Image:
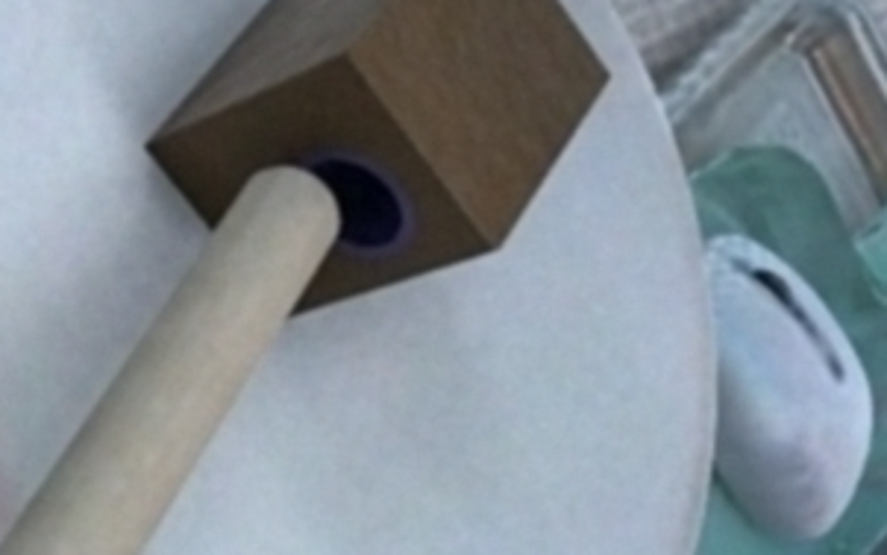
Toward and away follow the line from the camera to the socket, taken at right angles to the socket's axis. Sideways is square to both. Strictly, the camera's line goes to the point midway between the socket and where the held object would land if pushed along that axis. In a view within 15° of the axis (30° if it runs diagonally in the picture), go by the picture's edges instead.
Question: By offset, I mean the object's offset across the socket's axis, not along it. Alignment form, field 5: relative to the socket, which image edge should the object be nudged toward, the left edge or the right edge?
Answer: Right edge

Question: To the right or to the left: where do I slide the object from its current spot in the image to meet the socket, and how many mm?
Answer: To the right, 7 mm

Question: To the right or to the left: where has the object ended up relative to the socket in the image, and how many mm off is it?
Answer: To the left, 7 mm

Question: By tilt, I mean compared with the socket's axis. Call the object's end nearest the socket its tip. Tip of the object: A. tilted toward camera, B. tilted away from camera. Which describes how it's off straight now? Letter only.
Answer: B

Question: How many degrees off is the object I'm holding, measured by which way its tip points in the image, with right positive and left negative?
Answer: -3°
